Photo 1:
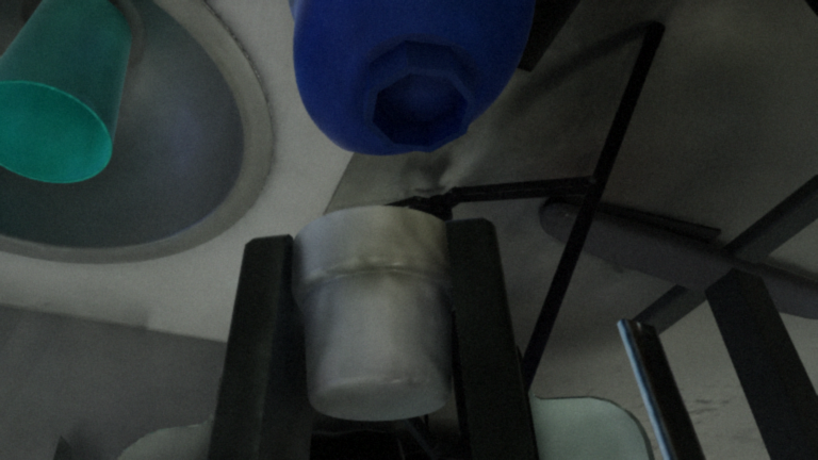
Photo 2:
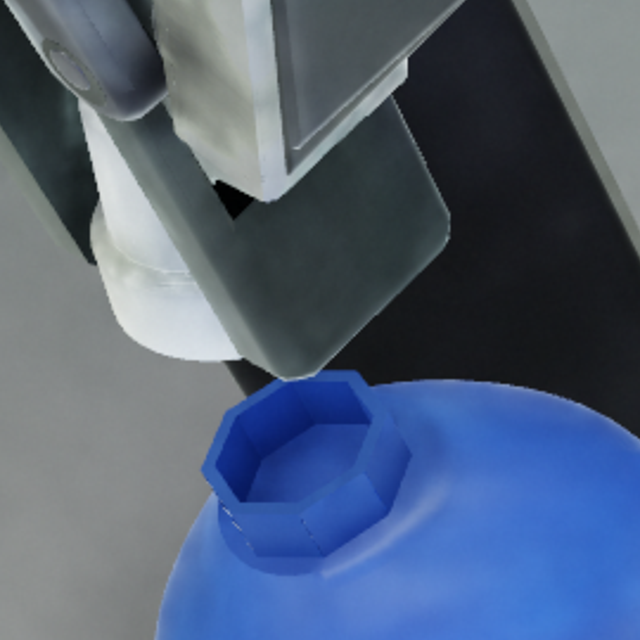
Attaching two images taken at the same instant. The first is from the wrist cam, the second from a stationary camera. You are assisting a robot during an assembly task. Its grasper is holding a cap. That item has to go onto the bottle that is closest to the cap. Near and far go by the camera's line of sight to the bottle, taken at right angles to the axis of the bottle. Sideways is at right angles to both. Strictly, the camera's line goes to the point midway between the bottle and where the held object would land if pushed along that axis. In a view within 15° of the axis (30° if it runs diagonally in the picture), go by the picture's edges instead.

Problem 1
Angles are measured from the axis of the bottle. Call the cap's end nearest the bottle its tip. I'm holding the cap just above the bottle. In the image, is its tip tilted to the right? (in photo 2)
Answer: No

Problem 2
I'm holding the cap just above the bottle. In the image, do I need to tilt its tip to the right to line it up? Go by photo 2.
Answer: Yes

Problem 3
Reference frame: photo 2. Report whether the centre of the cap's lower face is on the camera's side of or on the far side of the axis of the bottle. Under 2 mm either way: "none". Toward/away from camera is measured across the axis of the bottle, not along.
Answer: Camera's side

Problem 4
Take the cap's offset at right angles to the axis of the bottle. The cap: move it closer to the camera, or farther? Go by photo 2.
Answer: Farther

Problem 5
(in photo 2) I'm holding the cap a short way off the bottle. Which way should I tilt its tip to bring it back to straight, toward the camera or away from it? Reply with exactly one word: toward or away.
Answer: away
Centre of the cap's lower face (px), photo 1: (376, 246)
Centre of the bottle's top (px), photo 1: (419, 112)
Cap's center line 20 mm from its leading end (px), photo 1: (379, 378)
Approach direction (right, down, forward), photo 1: [-0.06, -0.76, 0.65]
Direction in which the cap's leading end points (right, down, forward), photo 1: [-0.04, -0.87, 0.48]
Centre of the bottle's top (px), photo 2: (293, 440)
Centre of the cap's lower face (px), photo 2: (245, 276)
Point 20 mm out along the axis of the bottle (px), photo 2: (210, 308)
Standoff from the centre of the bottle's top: 27.4 mm
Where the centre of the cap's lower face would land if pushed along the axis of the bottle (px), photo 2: (357, 462)
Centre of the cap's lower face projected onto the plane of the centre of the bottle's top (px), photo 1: (372, 124)

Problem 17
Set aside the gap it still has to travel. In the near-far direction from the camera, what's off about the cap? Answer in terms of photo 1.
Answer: It's too far from the camera.
